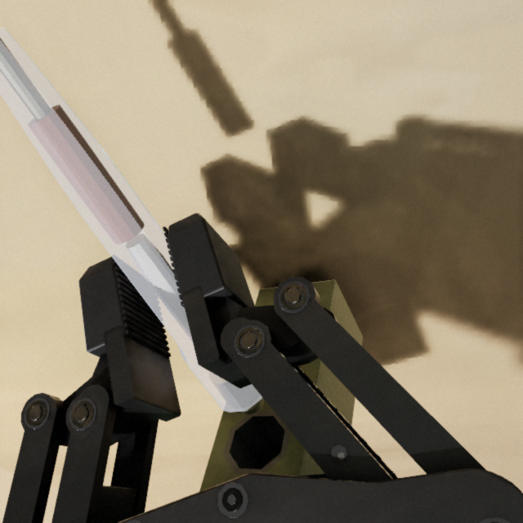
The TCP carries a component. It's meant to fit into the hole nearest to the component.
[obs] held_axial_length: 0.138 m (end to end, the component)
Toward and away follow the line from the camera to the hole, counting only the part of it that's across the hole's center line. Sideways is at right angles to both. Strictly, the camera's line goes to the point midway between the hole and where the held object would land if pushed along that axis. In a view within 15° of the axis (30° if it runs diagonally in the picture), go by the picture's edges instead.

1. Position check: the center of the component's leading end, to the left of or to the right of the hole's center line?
Right
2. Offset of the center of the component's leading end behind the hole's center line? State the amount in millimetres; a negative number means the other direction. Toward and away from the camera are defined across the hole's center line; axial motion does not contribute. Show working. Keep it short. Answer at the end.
Leading end at [253, 405], hole at [256, 441]
Gap along the axis ≈ 7.6 mm
Pushed straight in, it lands at [266, 421]
Its miss has a component of 9.1 px away from the viewer
Scale that way ≈ 3.24 px/mm
Offset = 9.1 / 3.24 = 2.8 mm
Final answer: 2.8
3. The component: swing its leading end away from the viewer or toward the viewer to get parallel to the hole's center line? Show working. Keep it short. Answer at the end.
If it were straight, the component would be seen about 42° from end-on
It's seen about 48° from end-on
Its rear end leans 48 - 42 = 6° away from the viewer, so its leading end points toward the viewer
Final answer: Away
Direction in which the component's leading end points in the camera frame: [0.44, 0.74, 0.51]
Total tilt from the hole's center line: 6°
